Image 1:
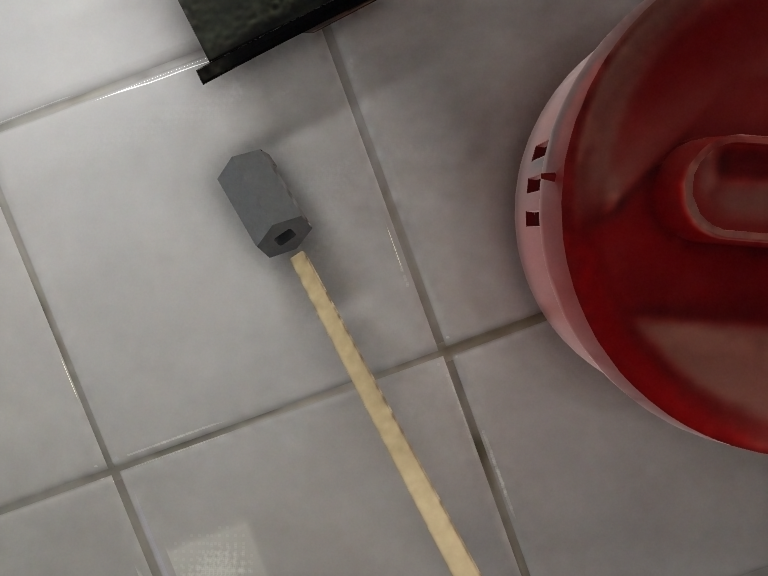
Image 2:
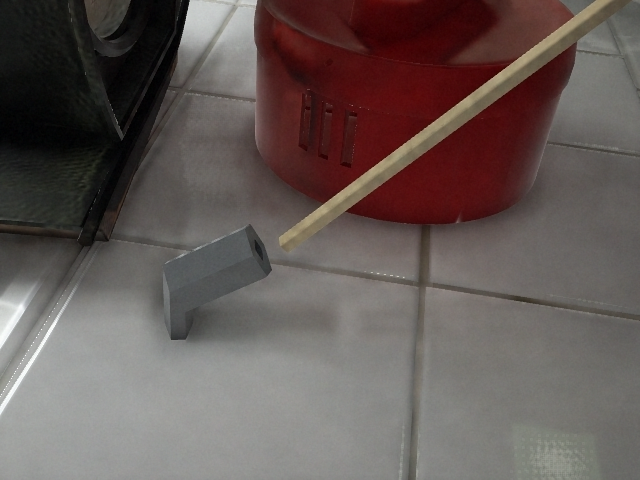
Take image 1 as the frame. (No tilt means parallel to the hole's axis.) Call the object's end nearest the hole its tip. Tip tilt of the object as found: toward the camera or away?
As found, the tip is tilted 15° away from the camera.
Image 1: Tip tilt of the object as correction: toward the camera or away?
As correction, the tip should be tilted 15° toward the camera.
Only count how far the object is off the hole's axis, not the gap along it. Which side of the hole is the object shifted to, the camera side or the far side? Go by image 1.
The far side, 1.9 mm.
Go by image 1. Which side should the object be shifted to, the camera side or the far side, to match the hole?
The camera side, 1.9 mm.
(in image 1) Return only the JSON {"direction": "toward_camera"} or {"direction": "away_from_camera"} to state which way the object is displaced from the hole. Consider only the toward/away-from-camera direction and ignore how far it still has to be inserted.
{"direction": "away_from_camera"}
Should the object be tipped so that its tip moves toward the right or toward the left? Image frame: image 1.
Its tip should move toward the left.
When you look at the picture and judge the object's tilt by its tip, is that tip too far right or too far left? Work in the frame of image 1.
The tip is too far right.
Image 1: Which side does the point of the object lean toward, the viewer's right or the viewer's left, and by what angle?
The viewer's right, 2°
